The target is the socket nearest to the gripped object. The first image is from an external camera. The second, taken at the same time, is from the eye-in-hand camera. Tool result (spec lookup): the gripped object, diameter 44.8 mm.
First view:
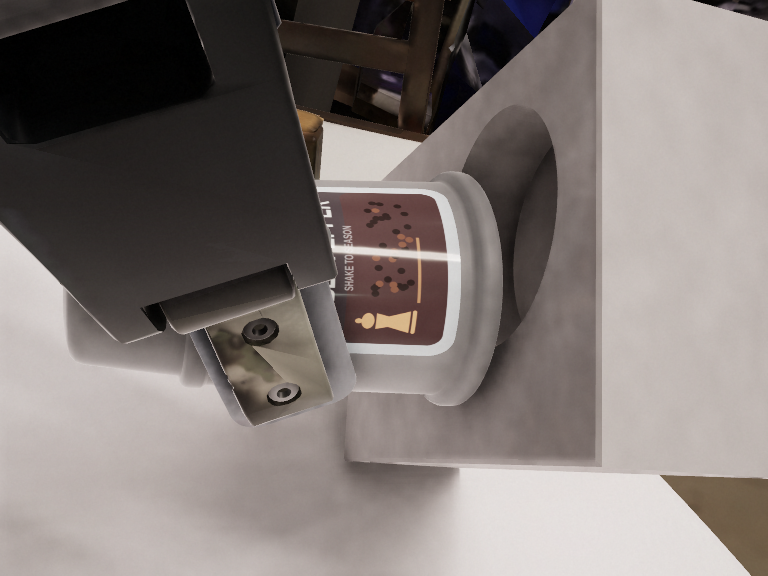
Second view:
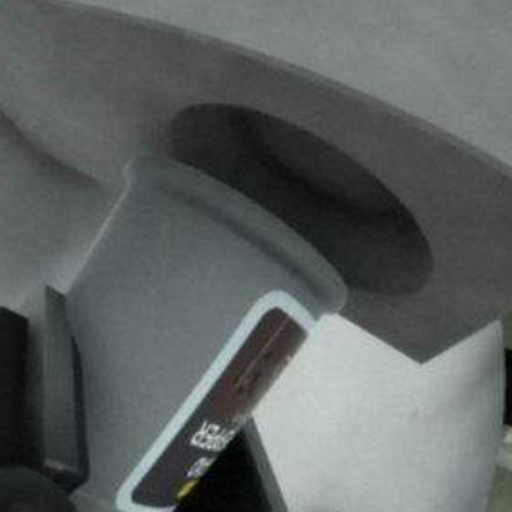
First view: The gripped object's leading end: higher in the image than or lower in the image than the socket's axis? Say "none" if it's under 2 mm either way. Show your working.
Leading end at (456, 288), socket at (494, 227)
Gap along the axis ≈ 3.2 mm
Pushed straight in, it lands at (471, 290)
Its miss has a component of 66.2 px down in the image
Scale that way ≈ 5.25 px/mm
Offset = 66.2 / 5.25 = 12.6 mm
Answer: lower

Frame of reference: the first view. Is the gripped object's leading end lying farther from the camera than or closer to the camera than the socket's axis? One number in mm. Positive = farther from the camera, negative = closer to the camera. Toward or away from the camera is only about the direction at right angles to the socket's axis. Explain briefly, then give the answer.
The first view: leading end at (456, 288), socket at (494, 227)
The second view: leading end at (240, 227), socket at (294, 210)
Let g be the gap along the axis, d the offset away from the first view's camera, and s the offset downward in the first view
s ≈ 12.6 mm
In the first view it looks 5.2 mm out along the axis: 0.91 g + 0.42 d - 0.02 s = 5.2
In the second view it looks -6.5 mm across the axis (right is positive): -1.0 d - 0.04 s = -6.5
Solving: g = 3.2 mm, d = 6.0 mm
Answer: 6.0

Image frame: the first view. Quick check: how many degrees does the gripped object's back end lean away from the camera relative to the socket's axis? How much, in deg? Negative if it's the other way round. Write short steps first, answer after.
Leading end at (456, 288)
20 mm back along its center line: (356, 286)
If it were straight, that would be at (357, 275)
The difference has a component of 0.5 px farther from the camera
At about 1.52 px/mm, that's 0.5 / 1.52 = 0.3 mm
Its back end leans asin(0.3 / 20) = 1° that way, so its leading end points closer to the camera
Answer: 1

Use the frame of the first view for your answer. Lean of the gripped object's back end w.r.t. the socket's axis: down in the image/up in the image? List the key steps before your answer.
Leading end at (456, 288)
20 mm back along its center line: (356, 286)
If it were straight, that would be at (357, 275)
The difference has a component of 10.6 px down in the image
At about 5.36 px/mm, that's 10.6 / 5.36 = 2.0 mm
Its back end leans asin(2.0 / 20) = 6° that way, so its leading end points up in the image
Answer: down
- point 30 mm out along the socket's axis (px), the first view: (340, 202)
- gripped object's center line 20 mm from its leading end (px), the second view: (176, 321)
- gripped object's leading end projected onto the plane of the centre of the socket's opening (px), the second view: (250, 213)
